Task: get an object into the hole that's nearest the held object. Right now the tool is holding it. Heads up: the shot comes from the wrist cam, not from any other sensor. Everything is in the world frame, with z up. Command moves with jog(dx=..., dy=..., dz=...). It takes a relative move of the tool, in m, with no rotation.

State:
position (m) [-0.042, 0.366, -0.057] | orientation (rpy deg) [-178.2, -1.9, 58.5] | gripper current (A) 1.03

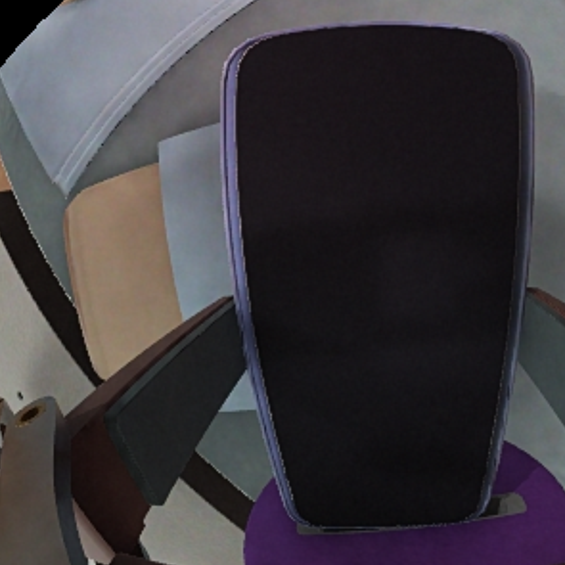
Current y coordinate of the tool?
0.366
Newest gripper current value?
1.03 A
